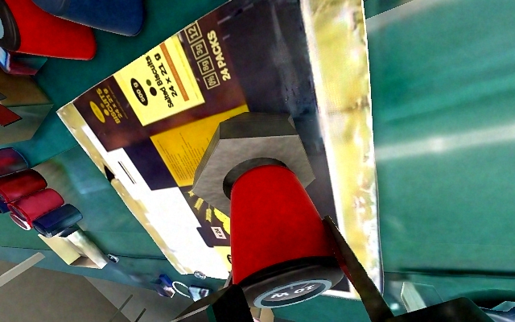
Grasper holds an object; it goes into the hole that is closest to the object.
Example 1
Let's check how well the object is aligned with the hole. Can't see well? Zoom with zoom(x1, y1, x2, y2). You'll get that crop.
zoom(150, 72, 400, 322)
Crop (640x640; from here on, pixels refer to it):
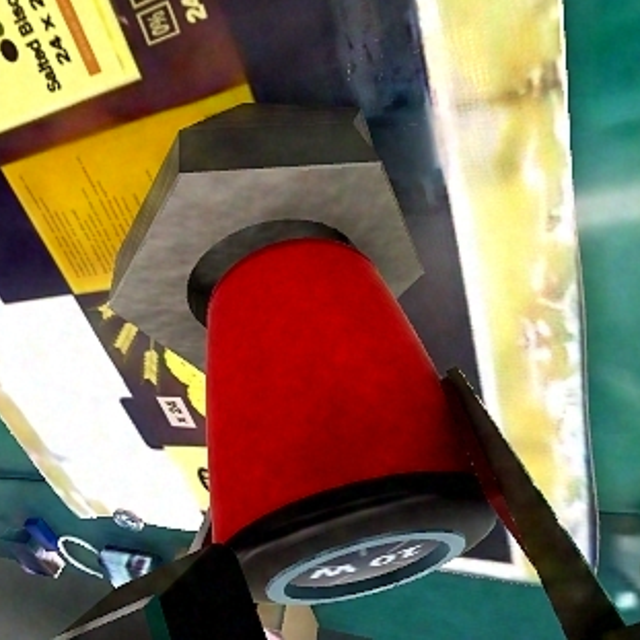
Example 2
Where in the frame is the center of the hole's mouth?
[276, 289]
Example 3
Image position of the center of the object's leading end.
[295, 305]
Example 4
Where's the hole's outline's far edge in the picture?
[290, 338]
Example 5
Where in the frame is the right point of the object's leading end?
[379, 283]
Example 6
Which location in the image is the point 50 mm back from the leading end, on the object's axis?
[326, 418]
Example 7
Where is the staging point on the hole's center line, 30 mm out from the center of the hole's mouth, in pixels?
[291, 347]
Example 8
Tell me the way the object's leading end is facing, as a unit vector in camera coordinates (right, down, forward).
[-0.16, -0.59, 0.79]
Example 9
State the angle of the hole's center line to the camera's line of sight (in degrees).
49.6°
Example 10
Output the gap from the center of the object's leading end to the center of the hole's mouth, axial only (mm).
10.0 mm
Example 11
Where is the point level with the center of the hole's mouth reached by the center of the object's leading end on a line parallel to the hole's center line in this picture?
[290, 287]
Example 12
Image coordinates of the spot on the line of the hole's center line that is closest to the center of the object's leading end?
[281, 307]
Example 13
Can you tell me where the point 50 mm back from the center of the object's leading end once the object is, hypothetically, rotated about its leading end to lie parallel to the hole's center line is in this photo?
[328, 422]
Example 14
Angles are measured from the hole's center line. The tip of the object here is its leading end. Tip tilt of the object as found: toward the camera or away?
As found, the tip is tilted 3.4° away from the camera.
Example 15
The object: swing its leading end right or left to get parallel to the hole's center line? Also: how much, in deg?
left, 0.6°
